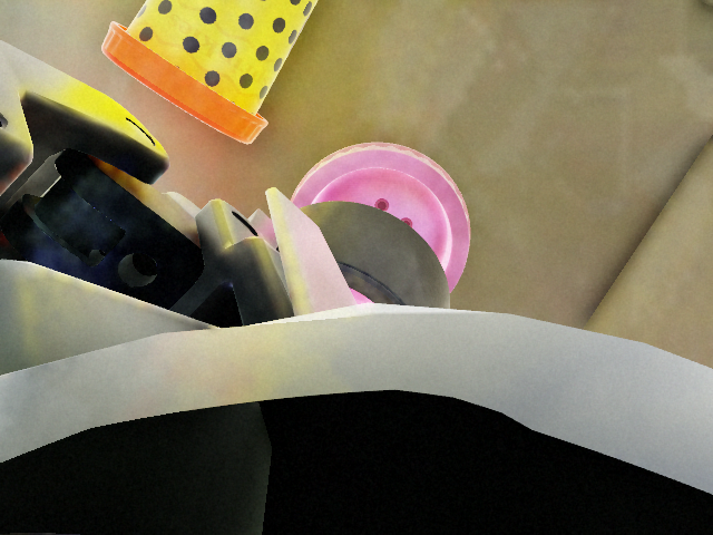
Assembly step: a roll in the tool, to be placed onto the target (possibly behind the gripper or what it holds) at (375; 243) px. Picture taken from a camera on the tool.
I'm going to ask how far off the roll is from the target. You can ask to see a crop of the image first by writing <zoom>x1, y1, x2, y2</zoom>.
<zoom>190, 120, 540, 470</zoom>
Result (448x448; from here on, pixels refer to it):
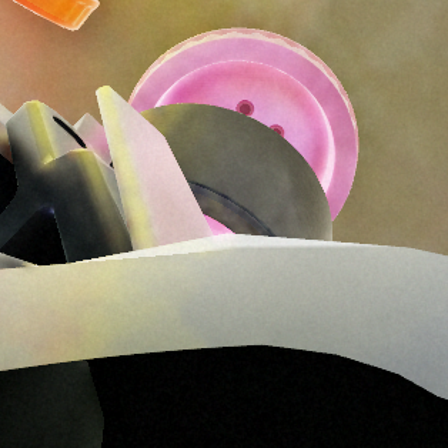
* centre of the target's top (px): [237, 157]
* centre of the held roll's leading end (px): [203, 220]
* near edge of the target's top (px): [256, 39]
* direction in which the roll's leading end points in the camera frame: [0.24, -0.47, 0.85]
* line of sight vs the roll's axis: 34°
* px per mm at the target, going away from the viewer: 4.6
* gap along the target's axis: 33.0 mm
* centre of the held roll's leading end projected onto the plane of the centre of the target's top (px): [214, 167]
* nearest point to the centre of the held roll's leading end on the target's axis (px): [231, 209]

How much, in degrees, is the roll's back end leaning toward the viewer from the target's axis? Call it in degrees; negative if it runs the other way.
-12

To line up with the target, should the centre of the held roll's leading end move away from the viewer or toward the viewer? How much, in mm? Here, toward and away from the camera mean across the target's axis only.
toward, 3.0 mm
